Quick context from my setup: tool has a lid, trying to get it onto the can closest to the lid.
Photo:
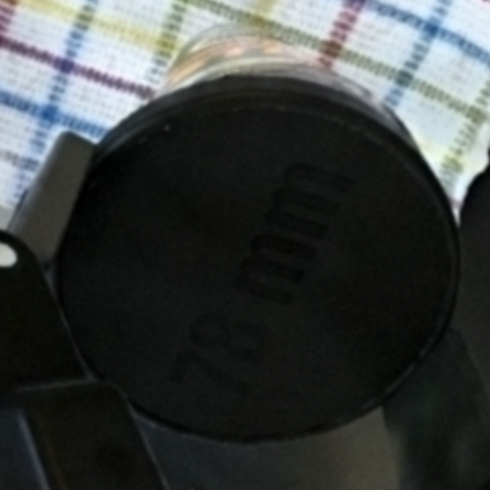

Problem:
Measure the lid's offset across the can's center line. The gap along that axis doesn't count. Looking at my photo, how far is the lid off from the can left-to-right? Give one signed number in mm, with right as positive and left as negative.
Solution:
-5.0 mm

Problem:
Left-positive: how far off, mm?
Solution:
5.0 mm

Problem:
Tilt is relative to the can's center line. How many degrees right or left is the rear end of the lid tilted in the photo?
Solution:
4° left.

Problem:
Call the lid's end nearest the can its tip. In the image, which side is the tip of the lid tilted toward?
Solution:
Right

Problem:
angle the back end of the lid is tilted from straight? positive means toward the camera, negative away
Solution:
-11°

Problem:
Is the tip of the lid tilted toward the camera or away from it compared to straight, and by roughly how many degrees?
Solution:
Toward the camera, 11°
